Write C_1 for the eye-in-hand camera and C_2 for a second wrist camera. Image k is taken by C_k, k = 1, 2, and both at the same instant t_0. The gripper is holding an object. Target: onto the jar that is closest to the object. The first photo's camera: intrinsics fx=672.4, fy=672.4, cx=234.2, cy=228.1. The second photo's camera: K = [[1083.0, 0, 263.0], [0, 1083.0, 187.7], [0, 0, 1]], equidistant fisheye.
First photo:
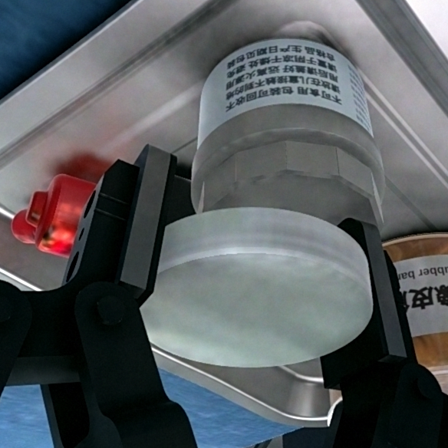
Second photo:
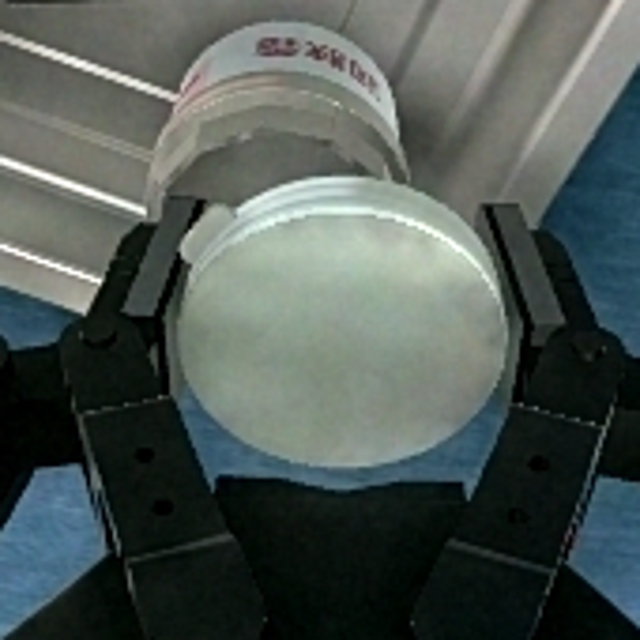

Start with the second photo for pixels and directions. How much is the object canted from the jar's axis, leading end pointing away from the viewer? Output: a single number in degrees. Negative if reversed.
1.2
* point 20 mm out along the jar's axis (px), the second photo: (266, 311)
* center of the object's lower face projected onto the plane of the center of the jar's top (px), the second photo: (343, 250)
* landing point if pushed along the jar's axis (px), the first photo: (249, 213)
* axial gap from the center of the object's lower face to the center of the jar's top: 17.9 mm
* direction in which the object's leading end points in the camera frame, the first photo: [0.01, -0.82, 0.58]
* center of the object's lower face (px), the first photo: (250, 276)
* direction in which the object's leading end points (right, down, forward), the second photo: [0.07, -0.50, 0.86]
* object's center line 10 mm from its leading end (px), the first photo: (250, 315)

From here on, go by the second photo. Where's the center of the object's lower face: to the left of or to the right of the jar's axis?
right

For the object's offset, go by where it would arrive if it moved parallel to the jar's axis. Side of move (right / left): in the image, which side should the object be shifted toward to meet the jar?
Left

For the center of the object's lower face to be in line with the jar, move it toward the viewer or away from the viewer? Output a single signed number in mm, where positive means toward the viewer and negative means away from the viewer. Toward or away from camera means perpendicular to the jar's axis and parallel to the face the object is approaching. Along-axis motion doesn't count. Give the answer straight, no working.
1.1

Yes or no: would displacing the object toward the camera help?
Yes
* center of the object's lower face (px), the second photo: (342, 312)
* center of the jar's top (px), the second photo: (273, 241)
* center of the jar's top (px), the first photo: (289, 231)
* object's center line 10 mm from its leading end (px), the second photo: (342, 350)
